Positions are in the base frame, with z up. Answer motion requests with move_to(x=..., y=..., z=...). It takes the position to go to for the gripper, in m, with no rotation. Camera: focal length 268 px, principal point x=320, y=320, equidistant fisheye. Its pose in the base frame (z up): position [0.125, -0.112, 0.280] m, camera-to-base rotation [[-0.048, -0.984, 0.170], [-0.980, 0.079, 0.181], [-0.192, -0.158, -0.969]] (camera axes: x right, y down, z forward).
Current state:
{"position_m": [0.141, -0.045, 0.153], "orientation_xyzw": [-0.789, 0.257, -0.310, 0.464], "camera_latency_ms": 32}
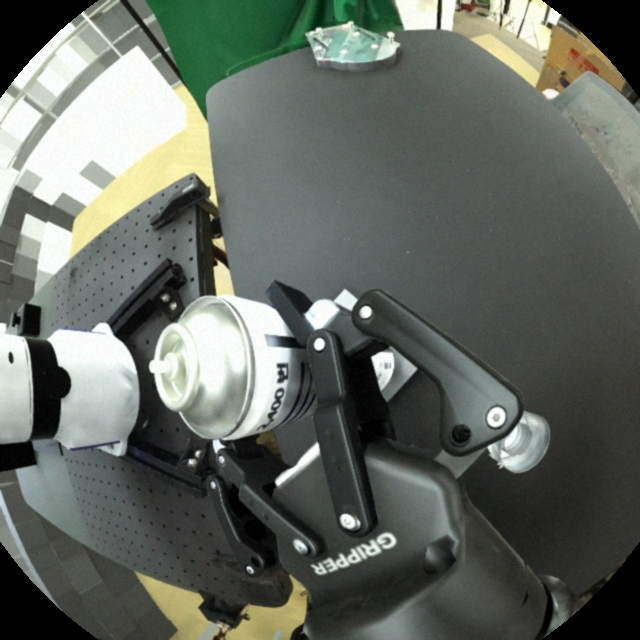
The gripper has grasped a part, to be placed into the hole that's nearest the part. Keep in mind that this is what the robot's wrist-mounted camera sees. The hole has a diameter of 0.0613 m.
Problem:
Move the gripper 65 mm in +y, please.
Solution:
move_to(x=0.141, y=0.020, z=0.153)
